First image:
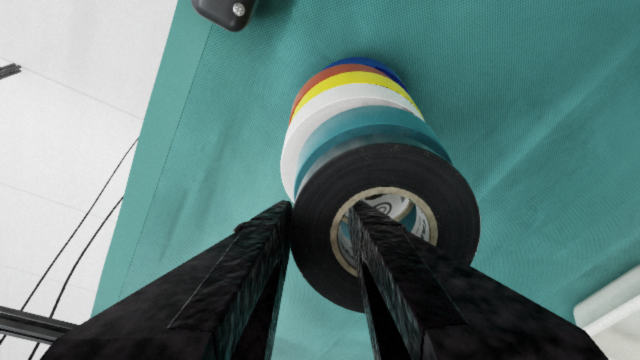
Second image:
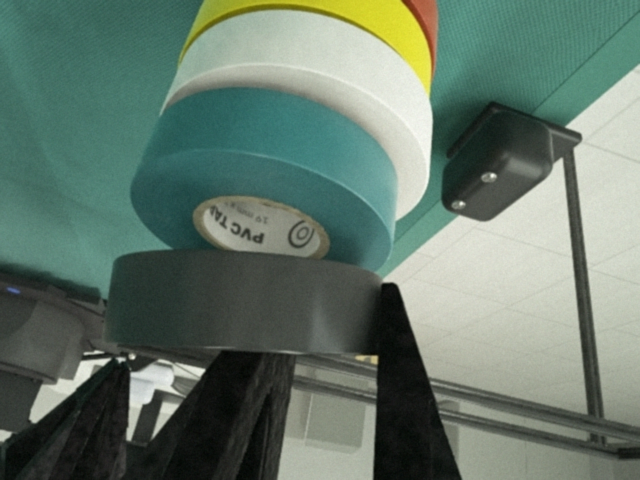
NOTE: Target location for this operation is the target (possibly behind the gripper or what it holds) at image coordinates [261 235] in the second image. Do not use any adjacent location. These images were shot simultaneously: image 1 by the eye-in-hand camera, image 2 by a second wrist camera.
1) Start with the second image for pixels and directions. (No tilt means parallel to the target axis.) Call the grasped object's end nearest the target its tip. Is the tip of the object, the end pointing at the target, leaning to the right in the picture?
No
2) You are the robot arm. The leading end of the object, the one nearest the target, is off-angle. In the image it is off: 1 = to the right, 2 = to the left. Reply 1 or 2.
2
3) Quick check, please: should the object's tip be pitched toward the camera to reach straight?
No
